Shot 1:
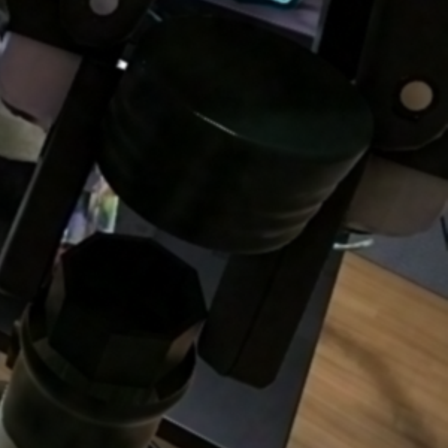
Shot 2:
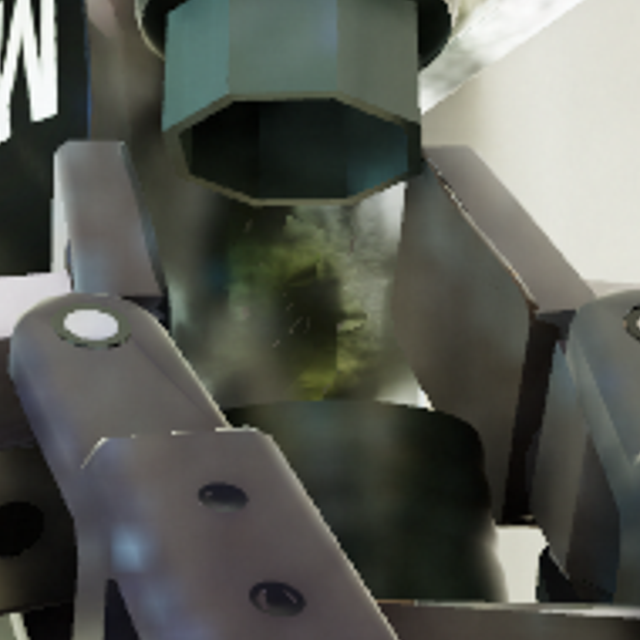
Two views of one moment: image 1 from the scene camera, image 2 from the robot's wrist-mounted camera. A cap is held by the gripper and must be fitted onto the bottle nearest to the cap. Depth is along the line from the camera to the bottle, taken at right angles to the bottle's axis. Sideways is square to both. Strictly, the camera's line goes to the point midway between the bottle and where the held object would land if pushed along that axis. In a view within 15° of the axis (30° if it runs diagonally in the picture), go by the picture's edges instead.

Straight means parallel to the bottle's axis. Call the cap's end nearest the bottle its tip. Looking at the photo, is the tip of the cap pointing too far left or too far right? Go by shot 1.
It's pointing too far left.
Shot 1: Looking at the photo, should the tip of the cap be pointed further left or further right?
It should be pointed further right.
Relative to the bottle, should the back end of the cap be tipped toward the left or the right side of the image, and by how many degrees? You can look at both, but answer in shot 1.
Toward the left side, 6 degrees
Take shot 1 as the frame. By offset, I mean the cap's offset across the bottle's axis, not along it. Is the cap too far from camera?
No
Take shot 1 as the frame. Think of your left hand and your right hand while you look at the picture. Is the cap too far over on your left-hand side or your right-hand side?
It's too far over on the right-hand side.
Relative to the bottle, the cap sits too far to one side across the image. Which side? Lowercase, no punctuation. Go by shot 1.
right
